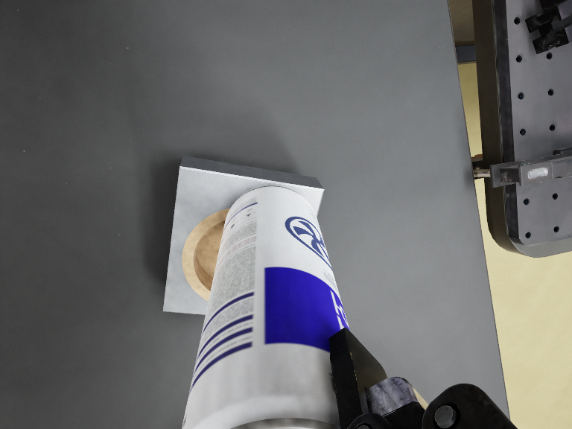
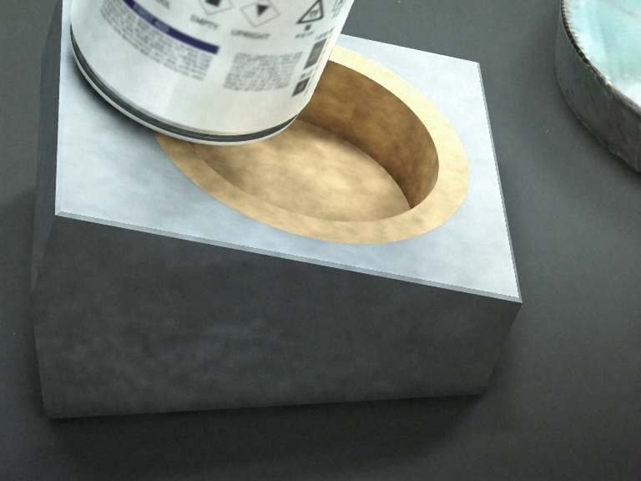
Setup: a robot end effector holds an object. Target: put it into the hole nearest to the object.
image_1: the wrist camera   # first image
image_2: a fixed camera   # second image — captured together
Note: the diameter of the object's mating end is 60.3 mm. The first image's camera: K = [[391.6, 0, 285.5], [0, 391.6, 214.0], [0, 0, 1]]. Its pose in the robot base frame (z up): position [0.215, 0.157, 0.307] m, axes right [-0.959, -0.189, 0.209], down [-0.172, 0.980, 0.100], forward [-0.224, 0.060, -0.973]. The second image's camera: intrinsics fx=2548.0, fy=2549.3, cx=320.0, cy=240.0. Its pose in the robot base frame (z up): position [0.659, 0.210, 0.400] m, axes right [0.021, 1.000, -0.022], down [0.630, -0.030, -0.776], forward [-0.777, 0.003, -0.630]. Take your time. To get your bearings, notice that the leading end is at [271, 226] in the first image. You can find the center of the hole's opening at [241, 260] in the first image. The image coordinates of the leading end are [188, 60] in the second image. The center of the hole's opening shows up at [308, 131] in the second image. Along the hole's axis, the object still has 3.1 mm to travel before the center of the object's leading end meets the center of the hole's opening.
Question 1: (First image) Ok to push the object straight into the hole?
No. Tilt the object's back end 5° right, pivoting on its leading end. Shift the object 23.3 mm left and 23.5 mm farther from the camera. Then guide it straight in.
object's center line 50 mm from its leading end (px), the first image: [273, 267]
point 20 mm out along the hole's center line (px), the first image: [242, 276]
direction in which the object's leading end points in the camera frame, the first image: [-0.05, -0.41, 0.91]
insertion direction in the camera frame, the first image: [-0.14, -0.39, 0.91]
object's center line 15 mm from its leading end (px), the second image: [206, 12]
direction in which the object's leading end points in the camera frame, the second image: [-0.32, 0.68, 0.65]
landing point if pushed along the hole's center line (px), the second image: [185, 70]
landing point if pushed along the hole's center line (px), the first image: [270, 224]
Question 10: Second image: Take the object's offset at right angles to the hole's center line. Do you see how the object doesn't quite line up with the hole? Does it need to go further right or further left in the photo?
It needs to go further right.
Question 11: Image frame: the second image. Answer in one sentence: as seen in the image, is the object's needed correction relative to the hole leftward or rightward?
Its needed correction is rightward.
